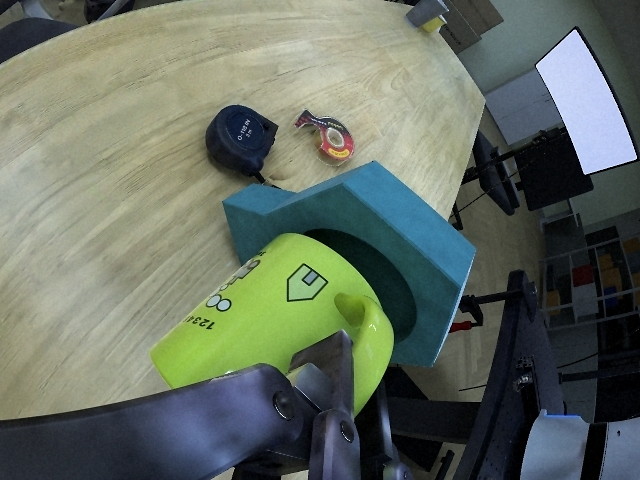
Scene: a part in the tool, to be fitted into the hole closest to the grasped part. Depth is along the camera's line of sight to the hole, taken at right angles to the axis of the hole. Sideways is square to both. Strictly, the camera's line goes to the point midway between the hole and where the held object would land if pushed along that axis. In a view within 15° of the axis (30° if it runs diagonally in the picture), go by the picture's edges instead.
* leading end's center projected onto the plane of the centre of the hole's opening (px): (329, 283)
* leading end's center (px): (324, 289)
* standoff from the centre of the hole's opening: 5.5 mm
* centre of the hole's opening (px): (346, 293)
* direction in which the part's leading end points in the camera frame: [0.62, -0.59, 0.52]
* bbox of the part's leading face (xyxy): [272, 231, 385, 336]
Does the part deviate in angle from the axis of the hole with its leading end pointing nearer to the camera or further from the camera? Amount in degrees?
nearer, 8 deg
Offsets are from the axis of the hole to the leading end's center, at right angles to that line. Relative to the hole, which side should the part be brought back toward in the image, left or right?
Right
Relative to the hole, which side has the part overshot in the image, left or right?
Left
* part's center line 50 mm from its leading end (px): (267, 350)
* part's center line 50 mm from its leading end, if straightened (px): (267, 347)
